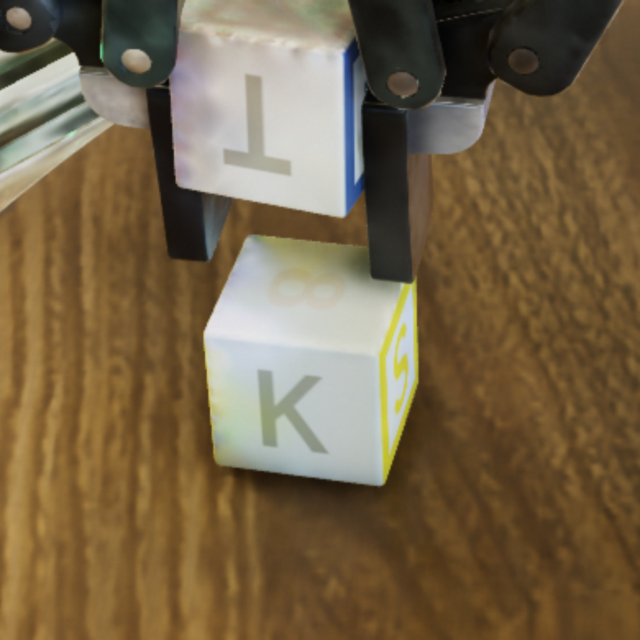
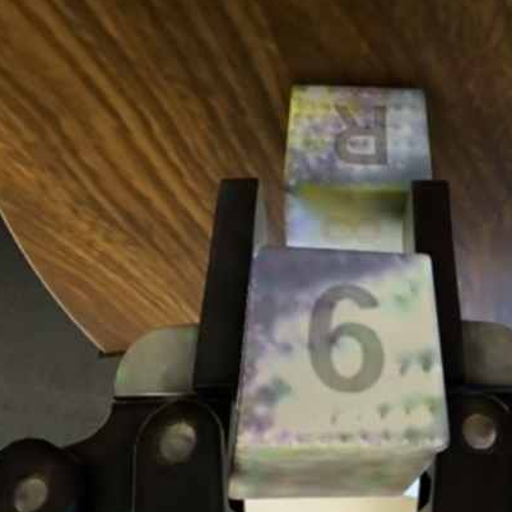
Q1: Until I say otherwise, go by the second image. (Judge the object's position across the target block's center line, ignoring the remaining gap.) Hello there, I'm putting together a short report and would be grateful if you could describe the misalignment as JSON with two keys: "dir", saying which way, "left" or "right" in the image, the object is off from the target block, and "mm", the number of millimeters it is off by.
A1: {"dir": "left", "mm": 4.6}
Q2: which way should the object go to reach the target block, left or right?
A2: right
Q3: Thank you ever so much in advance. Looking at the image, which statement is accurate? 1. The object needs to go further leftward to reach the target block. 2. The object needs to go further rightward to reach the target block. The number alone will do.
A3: 2
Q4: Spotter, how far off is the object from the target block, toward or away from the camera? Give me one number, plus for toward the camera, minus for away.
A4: +10.5 mm
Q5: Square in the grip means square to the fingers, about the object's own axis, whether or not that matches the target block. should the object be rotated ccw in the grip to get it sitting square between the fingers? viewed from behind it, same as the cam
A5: yes
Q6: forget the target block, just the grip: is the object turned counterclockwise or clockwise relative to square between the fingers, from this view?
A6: clockwise
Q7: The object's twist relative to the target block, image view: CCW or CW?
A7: CW
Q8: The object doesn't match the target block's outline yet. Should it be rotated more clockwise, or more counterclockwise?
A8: It should be rotated more counterclockwise.
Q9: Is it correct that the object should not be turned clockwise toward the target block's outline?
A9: Yes
